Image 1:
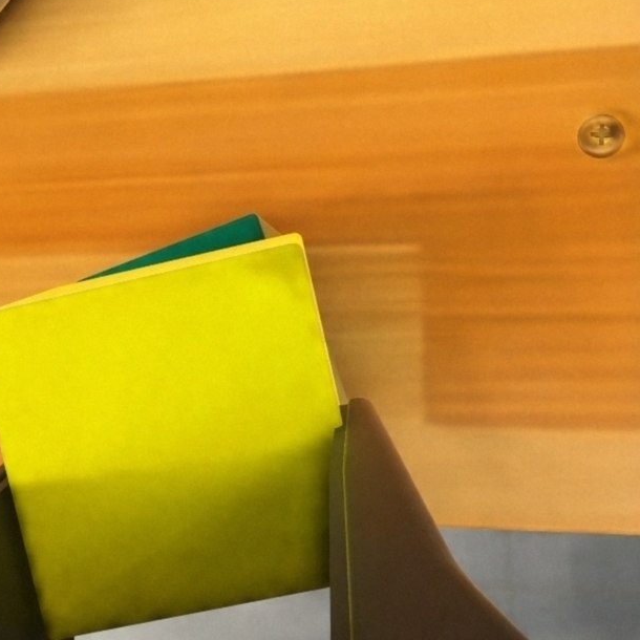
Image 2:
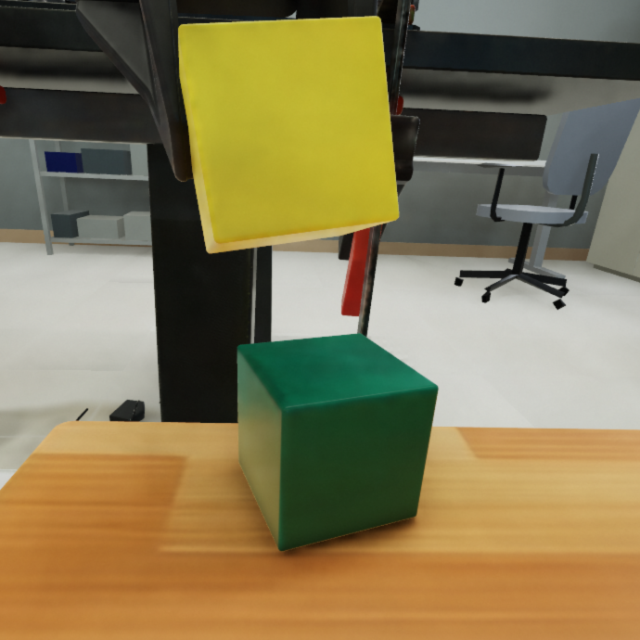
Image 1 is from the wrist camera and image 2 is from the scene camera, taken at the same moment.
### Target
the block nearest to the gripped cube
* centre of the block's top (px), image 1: [191, 342]
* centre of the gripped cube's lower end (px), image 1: [204, 384]
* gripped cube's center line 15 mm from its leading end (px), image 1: [189, 413]
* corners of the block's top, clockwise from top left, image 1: [71, 279], [256, 209], [323, 410], [127, 474]
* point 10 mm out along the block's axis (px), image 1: [169, 338]
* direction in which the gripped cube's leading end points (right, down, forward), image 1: [0.08, -0.06, 0.99]
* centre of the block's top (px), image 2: [330, 362]
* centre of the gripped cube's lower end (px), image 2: [291, 239]
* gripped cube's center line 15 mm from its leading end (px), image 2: [279, 151]
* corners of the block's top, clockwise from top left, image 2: [236, 342], [362, 332], [442, 386], [281, 408]
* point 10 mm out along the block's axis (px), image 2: [334, 311]
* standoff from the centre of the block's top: 2.2 cm
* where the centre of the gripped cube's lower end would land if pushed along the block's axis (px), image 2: [287, 350]
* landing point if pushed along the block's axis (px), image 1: [247, 384]

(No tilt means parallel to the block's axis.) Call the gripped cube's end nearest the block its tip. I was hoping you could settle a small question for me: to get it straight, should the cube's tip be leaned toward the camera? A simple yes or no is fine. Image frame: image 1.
Yes

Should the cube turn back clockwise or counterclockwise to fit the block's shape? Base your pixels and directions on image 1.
counterclockwise

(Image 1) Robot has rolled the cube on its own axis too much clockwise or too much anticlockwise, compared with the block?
clockwise

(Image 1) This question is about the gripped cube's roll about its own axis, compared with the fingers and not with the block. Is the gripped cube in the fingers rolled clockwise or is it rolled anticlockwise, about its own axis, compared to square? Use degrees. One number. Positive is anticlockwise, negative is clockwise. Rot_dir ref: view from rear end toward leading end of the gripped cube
1.4

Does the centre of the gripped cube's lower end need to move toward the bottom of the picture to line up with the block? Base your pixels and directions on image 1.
no

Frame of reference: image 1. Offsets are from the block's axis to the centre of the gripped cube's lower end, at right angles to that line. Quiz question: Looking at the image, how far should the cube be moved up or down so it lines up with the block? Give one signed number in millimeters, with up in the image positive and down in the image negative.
+5 mm

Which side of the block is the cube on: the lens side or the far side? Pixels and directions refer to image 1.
the lens side
